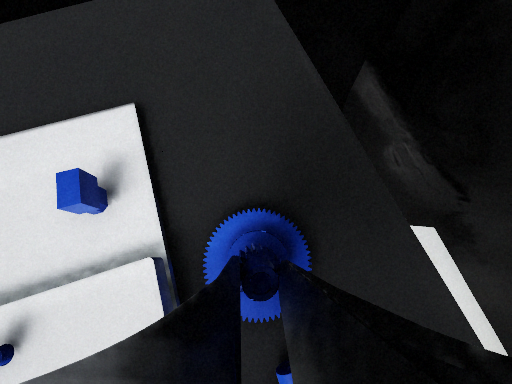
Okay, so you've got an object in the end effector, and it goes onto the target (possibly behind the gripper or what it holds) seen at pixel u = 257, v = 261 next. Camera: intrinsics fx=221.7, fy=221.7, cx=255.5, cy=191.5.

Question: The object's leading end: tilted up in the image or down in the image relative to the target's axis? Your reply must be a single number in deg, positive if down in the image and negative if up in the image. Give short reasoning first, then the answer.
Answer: Leading end at (255, 265)
20 mm back along its center line: (260, 283)
If it were straight, that would be at (256, 266)
The difference has a component of 16.6 px down in the image
At about 2.59 px/mm, that's 16.6 / 2.59 = 6.4 mm
Its back end leans asin(6.4 / 20) = 19° that way, so its leading end points up in the image
Answer: -19
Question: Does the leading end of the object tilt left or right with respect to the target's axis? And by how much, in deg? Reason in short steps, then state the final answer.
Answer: Leading end at (255, 265)
20 mm back along its center line: (260, 283)
If it were straight, that would be at (256, 266)
The difference has a component of 4.3 px right
At about 2.43 px/mm, that's 4.3 / 2.43 = 1.8 mm
Its back end leans asin(1.8 / 20) = 5° that way, so its leading end points left
Answer: left, 5 degrees
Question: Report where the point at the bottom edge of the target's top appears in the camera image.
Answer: (257, 296)
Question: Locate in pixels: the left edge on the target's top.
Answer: (226, 261)
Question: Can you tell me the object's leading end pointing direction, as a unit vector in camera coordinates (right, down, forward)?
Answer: [-0.10, -0.04, 0.99]
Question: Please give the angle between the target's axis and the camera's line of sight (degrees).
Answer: 2 degrees
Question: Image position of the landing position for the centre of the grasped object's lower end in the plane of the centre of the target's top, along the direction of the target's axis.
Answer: (255, 264)
